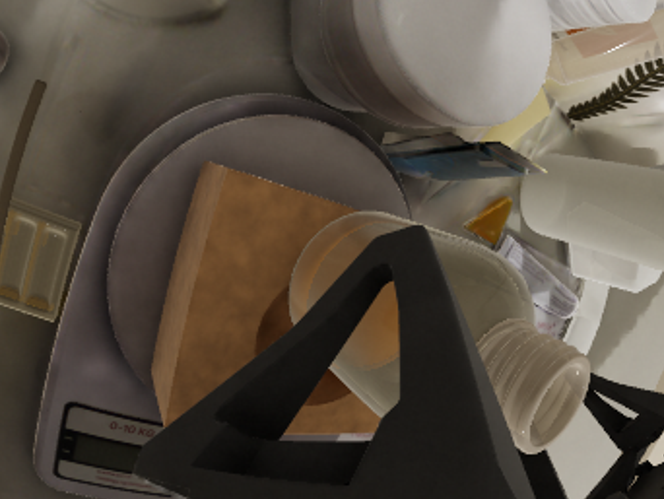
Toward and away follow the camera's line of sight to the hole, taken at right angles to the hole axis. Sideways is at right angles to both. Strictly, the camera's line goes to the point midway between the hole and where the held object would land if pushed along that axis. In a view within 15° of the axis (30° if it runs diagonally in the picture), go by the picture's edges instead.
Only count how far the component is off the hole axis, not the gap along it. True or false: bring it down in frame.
True
